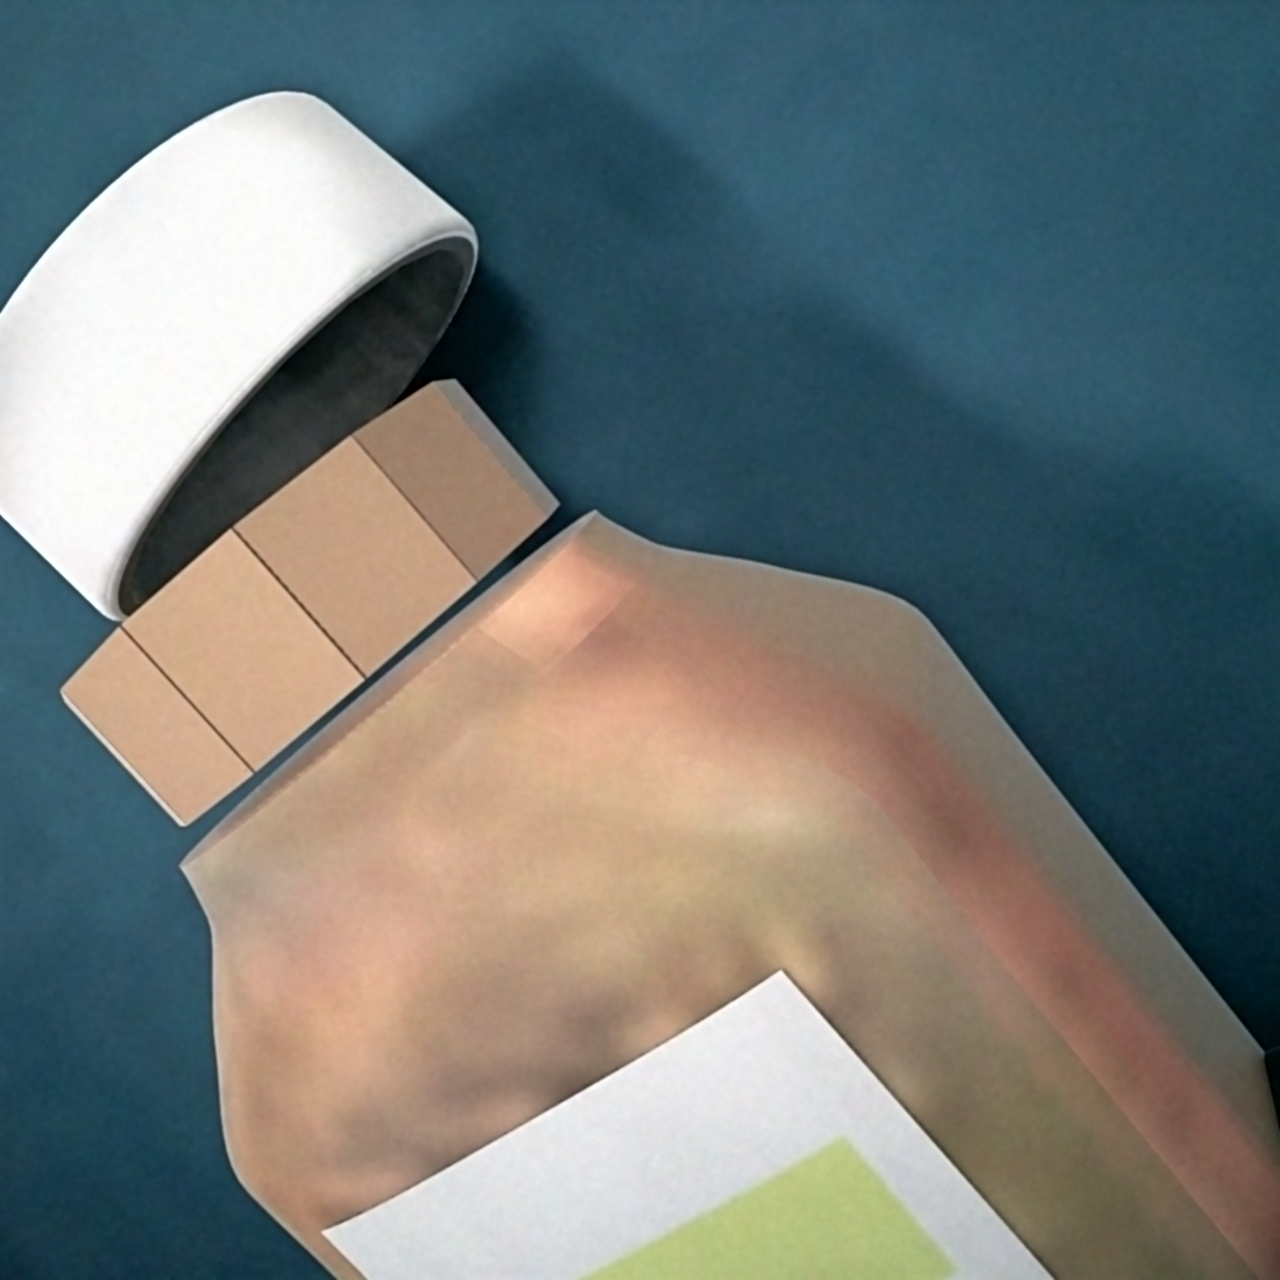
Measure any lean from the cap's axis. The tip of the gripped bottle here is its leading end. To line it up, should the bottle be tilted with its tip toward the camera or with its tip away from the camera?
Tilt it 5° with its tip away from the camera.
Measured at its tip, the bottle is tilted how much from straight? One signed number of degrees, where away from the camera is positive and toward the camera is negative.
-5°
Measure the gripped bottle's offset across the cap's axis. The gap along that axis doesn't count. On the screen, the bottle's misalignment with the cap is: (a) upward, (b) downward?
(b) downward
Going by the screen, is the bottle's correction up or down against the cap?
The correction is up on the screen.
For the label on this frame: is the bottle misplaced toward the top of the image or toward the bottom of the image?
Bottom
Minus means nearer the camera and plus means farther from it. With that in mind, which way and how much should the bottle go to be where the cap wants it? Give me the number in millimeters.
+10 mm
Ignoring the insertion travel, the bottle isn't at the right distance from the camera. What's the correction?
Move it farther from the camera.
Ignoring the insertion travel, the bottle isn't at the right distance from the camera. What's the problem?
It's too close to the camera.
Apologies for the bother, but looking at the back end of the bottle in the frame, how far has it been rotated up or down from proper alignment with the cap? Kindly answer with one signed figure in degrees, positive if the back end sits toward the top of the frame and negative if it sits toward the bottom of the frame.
-7°
